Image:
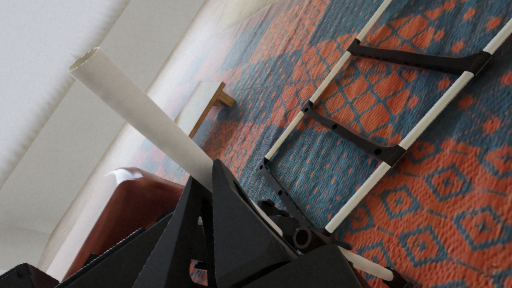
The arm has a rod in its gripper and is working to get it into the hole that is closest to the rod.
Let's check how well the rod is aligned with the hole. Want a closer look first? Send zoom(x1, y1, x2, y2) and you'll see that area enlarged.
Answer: zoom(240, 188, 340, 288)
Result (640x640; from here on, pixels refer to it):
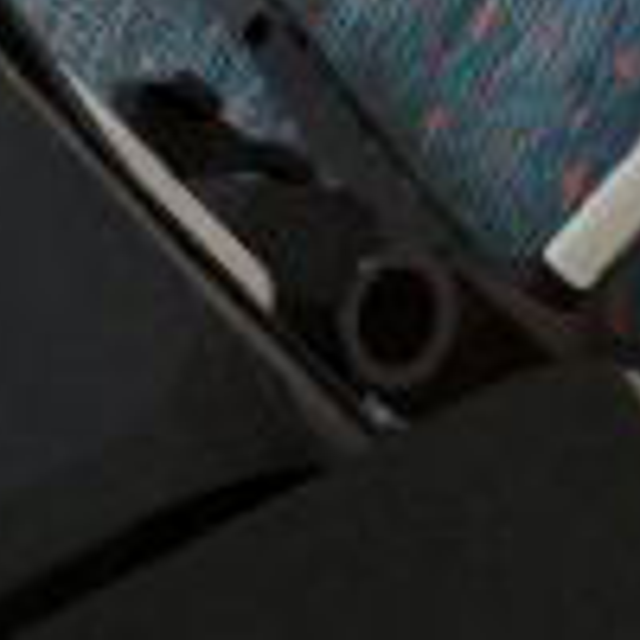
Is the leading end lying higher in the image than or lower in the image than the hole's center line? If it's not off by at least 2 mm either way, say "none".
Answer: lower
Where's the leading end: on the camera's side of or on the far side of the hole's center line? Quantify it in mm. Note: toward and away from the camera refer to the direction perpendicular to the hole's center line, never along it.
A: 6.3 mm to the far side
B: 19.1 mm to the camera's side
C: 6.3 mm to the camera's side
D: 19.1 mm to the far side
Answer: A
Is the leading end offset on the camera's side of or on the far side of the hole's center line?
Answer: far side
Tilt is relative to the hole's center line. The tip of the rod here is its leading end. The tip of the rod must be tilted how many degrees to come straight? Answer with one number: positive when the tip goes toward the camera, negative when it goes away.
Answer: +17.4°
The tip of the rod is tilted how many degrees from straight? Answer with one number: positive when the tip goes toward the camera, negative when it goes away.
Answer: -17.4°
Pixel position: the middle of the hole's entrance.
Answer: (397, 316)
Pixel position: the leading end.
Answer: (223, 301)
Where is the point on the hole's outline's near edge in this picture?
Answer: (435, 331)
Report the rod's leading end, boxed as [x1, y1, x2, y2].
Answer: [177, 250, 271, 353]
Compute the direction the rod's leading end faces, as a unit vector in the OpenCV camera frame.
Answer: [0.42, 0.60, 0.68]
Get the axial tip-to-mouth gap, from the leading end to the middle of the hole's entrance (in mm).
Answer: 26.1 mm
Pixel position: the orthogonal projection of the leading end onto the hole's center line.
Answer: (275, 262)
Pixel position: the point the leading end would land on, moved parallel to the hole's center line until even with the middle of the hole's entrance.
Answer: (346, 351)
